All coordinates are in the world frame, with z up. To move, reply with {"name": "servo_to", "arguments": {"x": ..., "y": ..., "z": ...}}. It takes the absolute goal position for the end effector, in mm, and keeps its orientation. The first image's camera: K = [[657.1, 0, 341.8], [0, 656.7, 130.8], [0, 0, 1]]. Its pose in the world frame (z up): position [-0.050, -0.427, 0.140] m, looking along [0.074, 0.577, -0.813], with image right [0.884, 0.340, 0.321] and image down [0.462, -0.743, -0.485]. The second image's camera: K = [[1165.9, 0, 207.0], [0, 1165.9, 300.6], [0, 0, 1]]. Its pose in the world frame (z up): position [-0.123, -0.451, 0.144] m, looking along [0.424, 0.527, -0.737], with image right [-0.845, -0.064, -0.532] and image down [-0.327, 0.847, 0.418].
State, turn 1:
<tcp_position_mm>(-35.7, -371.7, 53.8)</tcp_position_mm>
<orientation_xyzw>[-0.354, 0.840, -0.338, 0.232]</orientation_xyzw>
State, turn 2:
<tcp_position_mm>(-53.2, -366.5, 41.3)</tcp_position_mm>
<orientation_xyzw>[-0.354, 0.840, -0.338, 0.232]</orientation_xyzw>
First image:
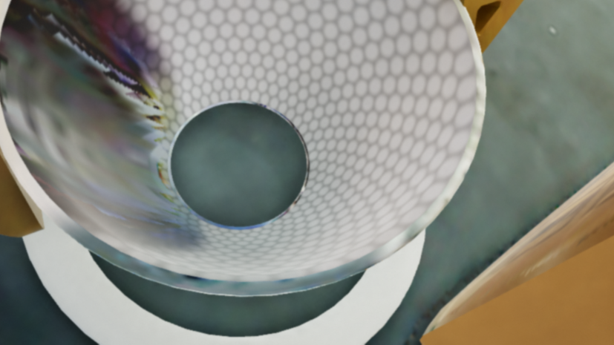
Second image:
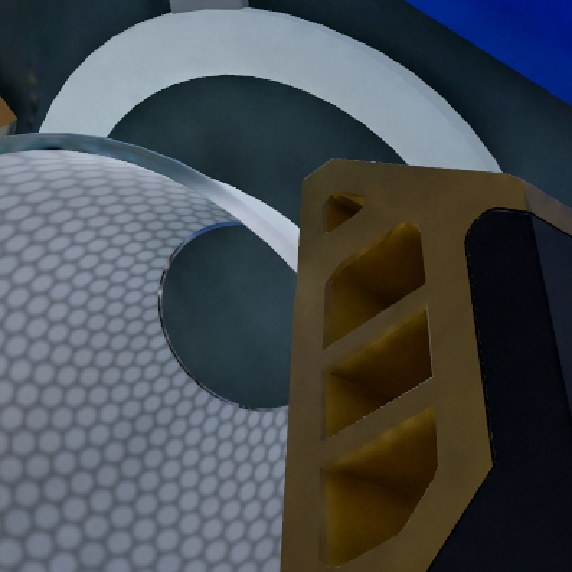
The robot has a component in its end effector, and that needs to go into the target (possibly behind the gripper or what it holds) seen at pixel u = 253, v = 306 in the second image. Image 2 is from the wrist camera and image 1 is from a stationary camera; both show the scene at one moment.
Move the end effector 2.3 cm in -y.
{"name": "servo_to", "arguments": {"x": -53.2, "y": -389.5, "z": 41.3}}

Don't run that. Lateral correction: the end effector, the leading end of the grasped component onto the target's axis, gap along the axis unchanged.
{"name": "servo_to", "arguments": {"x": -52.0, "y": -366.5, "z": 41.3}}
